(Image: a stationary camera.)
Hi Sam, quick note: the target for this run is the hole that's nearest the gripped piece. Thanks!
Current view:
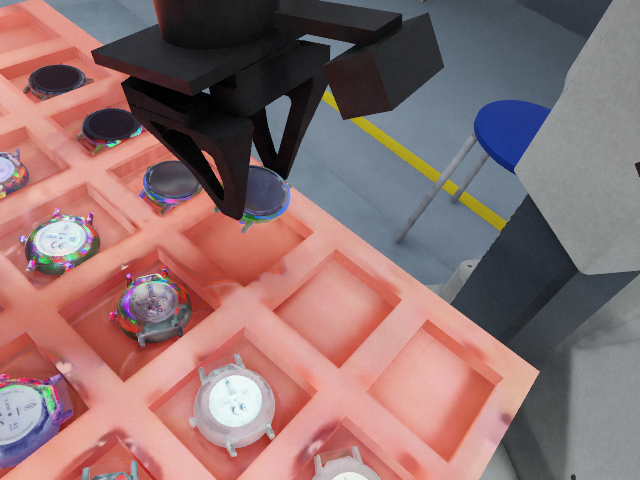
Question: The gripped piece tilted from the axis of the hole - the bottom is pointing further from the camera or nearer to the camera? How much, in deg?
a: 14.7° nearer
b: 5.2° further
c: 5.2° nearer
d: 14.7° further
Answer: b
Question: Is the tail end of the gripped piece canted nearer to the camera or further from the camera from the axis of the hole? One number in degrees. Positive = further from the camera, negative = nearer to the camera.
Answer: -5.2
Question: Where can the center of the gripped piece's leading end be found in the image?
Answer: [253, 200]
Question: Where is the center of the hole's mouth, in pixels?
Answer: [250, 232]
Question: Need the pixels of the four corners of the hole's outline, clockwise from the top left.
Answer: [180, 233], [254, 186], [314, 232], [244, 288]
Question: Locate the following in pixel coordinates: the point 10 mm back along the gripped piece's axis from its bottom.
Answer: [256, 190]
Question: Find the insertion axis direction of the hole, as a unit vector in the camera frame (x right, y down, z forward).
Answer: [-0.18, 0.63, 0.75]
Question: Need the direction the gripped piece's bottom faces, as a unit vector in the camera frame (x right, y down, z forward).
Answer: [-0.27, 0.55, 0.79]
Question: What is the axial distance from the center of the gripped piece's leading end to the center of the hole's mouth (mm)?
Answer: 31.8
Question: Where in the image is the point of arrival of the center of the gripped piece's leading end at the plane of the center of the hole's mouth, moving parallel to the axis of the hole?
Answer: [250, 233]
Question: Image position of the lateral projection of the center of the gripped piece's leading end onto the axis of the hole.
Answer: [253, 199]
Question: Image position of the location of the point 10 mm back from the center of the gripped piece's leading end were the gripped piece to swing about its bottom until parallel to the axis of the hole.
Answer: [255, 189]
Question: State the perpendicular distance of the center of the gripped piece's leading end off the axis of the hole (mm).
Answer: 0.8
